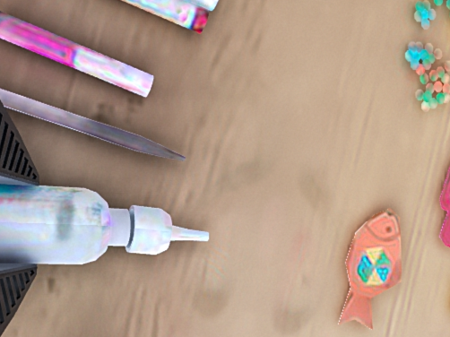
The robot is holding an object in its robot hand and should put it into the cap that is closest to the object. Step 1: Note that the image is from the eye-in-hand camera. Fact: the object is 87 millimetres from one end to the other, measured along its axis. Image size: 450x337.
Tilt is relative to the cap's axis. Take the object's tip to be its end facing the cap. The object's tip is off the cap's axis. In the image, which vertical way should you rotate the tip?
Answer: Down
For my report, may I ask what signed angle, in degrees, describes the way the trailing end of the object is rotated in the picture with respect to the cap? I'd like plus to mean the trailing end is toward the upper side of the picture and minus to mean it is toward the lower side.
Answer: -4°
